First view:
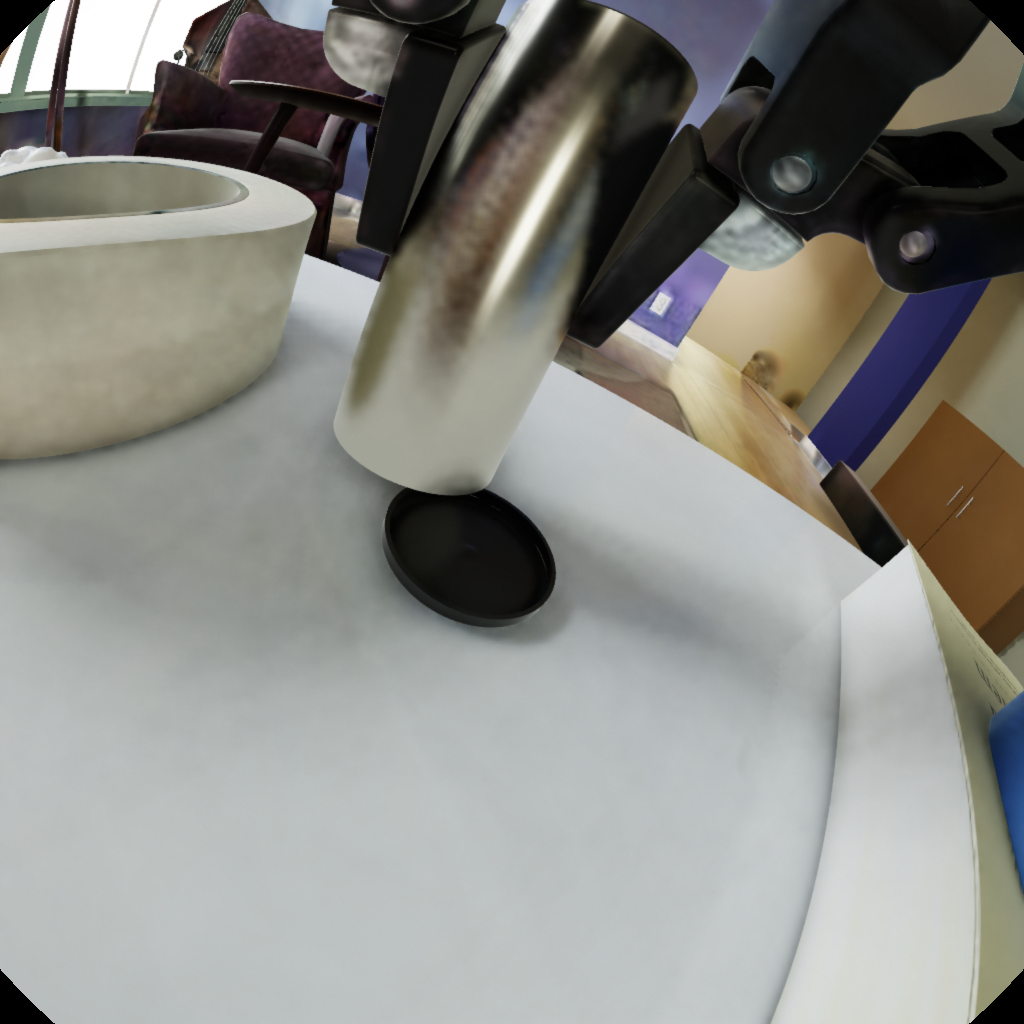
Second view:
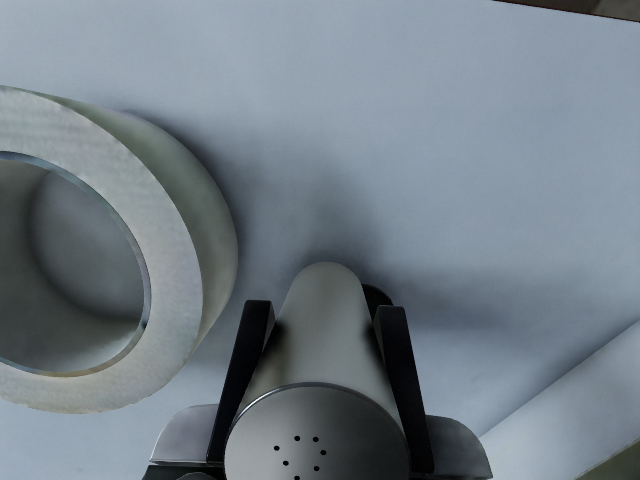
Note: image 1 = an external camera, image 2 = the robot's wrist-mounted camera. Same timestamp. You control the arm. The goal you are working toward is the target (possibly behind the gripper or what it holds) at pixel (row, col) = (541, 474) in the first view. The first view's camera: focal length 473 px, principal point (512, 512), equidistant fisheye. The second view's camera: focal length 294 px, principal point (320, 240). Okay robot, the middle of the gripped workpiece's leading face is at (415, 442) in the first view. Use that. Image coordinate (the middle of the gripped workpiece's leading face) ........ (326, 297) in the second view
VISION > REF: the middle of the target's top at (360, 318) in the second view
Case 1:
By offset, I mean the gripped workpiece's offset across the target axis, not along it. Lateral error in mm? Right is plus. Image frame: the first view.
-17.3 mm
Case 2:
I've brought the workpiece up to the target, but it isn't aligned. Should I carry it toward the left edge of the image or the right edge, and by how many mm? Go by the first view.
The right edge, 17.3 mm
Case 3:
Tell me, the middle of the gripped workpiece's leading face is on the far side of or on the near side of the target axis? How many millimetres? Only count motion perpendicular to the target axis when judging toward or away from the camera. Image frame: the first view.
11.1 mm to the far side
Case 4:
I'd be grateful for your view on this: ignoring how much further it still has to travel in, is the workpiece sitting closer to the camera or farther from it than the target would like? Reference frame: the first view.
farther
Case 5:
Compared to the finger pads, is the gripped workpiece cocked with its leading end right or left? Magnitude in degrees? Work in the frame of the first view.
1 degree right
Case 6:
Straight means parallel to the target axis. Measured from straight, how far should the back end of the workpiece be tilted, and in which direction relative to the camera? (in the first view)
6°, toward the camera
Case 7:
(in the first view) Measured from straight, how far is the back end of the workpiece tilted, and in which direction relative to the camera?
6°, away from the camera
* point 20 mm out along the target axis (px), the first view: (523, 454)
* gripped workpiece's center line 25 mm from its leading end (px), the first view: (467, 319)
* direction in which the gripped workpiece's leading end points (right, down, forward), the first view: [-0.42, 0.76, 0.49]
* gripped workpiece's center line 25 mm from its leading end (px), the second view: (324, 324)
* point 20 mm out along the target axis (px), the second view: (364, 346)
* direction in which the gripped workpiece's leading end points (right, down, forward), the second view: [0.04, -0.17, 0.98]
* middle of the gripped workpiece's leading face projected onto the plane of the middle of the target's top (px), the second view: (326, 290)
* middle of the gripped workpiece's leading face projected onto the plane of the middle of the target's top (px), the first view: (405, 468)
